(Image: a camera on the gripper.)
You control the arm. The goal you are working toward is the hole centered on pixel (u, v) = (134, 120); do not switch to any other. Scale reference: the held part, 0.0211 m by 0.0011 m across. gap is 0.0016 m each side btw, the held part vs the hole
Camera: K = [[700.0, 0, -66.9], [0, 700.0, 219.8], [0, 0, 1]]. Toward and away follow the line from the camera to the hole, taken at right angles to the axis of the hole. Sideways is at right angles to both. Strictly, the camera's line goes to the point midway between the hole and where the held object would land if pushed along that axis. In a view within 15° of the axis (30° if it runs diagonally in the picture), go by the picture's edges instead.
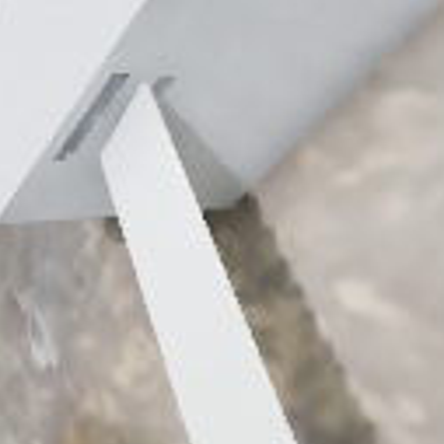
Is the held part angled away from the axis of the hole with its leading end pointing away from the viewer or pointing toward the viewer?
away

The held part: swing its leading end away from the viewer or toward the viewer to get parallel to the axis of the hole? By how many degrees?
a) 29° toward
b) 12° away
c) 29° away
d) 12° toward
d

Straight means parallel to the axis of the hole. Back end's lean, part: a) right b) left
b

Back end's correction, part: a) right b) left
a

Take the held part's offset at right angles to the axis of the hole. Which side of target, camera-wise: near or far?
Near.

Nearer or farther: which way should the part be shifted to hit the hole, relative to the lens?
Farther

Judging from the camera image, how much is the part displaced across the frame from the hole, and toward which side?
2.2 mm toward the left

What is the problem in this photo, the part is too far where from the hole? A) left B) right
A
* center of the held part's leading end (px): (122, 122)
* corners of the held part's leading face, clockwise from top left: (142, 82), (147, 83), (104, 157), (99, 157)
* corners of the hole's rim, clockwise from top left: (161, 75), (176, 76), (111, 159), (96, 160)
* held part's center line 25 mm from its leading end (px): (157, 218)
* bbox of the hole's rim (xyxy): [96, 75, 176, 160]
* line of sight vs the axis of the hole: 60°
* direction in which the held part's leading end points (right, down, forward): [-0.09, -0.78, 0.62]
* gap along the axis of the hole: 2.2 mm
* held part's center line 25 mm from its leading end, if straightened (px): (188, 219)
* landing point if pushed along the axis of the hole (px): (117, 114)
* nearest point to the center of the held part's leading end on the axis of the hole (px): (139, 128)
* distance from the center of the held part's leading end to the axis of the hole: 6.3 mm
